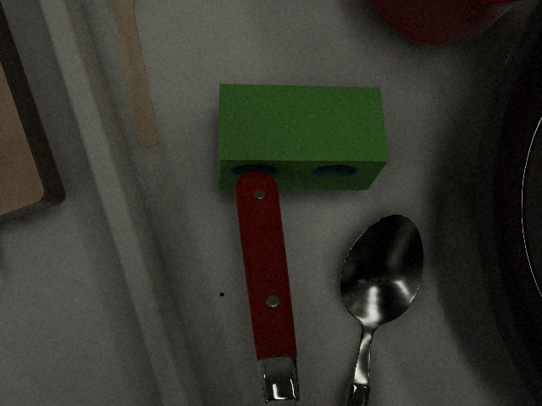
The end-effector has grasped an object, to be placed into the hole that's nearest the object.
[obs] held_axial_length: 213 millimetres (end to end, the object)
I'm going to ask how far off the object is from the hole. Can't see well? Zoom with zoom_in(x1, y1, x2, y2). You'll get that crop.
zoom_in(160, 130, 380, 350)
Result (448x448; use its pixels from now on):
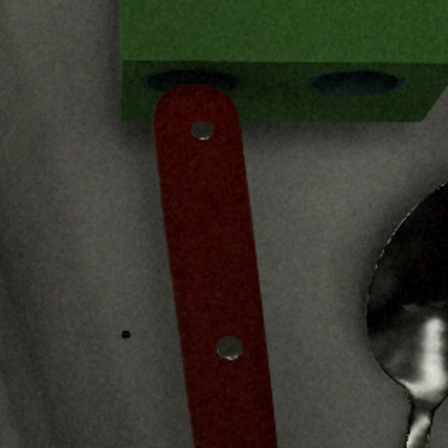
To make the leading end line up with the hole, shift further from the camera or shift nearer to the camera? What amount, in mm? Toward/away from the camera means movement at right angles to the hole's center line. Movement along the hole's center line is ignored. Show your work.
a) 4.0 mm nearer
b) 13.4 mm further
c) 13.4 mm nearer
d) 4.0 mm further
Leading end at (191, 88), hole at (191, 82)
Gap along the axis ≈ 3.3 mm
Pushed straight in, it lands at (191, 75)
Its miss has a component of 7.2 px nearer to the camera
Scale that way ≈ 1.82 px/mm
Offset = 7.2 / 1.82 = 4.0 mm
Final answer: d
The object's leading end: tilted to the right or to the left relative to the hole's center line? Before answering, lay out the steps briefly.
Leading end at (191, 88)
50 mm back along its center line: (215, 282)
If it were straight, that would be at (198, 314)
The difference has a component of 17.1 px to the right
At about 5.07 px/mm, that's 17.1 / 5.07 = 3.4 mm
Its back end leans asin(3.4 / 50) = 4° that way, so its leading end points to the left
Final answer: left
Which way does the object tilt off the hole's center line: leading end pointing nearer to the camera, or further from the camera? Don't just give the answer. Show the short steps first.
If it were straight, the object would be seen about 67° from end-on
It's seen about 48° from end-on
Its back end leans 67 - 48 = 19° nearer to the camera, so its leading end points further from the camera
Final answer: further
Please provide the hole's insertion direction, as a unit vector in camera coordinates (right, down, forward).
[-0.04, -0.94, 0.34]
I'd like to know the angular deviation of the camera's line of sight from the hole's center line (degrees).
66 degrees
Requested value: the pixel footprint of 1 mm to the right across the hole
4.5
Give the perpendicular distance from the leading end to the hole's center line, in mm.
3.9 mm
